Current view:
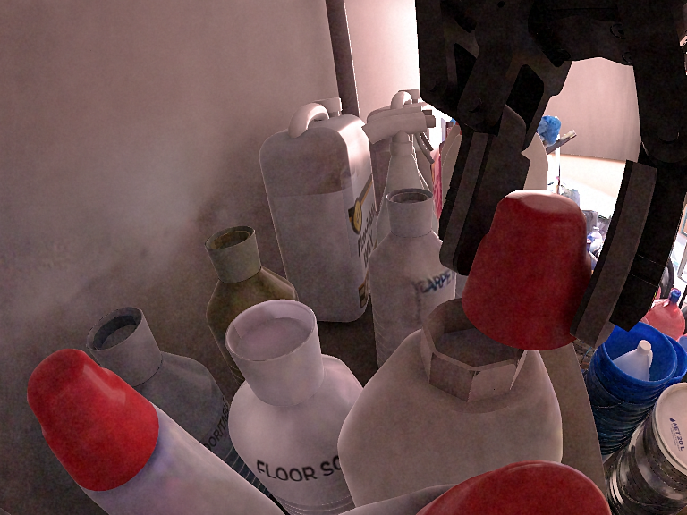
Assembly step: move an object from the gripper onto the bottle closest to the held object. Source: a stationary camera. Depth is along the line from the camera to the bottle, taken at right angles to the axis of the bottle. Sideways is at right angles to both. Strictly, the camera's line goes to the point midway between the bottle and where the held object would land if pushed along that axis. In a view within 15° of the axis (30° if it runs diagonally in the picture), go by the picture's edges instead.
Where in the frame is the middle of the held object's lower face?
[525, 304]
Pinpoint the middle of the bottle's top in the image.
[477, 328]
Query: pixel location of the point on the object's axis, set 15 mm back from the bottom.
[535, 254]
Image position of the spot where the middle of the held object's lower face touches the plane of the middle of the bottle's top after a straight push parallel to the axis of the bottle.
[523, 313]
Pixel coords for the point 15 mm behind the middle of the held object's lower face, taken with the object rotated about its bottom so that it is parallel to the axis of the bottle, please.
[535, 254]
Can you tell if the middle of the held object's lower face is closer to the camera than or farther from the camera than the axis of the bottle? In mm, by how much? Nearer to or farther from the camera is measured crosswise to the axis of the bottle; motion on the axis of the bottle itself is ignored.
9.4 mm farther
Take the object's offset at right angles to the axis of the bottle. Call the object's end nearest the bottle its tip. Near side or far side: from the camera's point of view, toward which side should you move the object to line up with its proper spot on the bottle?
Near side
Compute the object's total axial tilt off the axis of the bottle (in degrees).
1
